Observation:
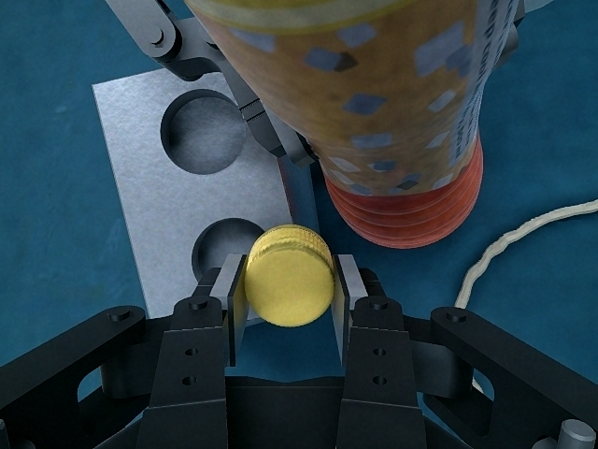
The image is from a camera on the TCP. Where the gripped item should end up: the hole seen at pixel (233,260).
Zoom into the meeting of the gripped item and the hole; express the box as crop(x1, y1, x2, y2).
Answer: crop(170, 110, 500, 440)
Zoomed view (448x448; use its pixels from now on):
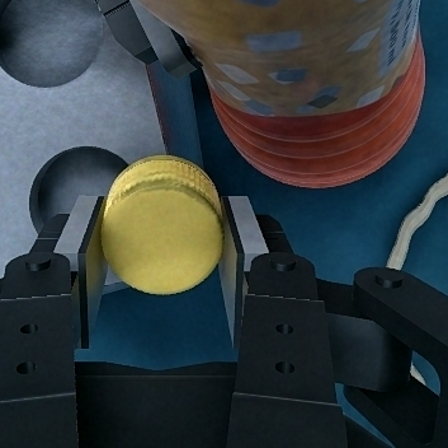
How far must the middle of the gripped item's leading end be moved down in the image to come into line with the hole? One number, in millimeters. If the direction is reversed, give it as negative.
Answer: -0.4
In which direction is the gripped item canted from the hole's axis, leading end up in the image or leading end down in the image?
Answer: Up
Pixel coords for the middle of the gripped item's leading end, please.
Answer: [163, 209]
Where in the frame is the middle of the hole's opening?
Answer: [86, 203]
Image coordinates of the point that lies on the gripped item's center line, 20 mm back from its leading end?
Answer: [162, 240]
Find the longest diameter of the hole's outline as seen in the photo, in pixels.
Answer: 116 px
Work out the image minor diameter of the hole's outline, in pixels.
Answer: 114 px
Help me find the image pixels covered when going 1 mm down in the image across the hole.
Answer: 3.5
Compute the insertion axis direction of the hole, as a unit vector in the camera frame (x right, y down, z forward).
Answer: [-0.01, -0.02, 1.00]
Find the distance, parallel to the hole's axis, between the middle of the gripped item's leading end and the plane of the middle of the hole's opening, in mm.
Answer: Hard to tell when looking along the axis: about 8 to 27 mm. A side view would settle it.
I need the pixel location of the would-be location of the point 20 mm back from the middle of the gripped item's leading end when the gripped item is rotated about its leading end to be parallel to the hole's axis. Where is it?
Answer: [162, 219]
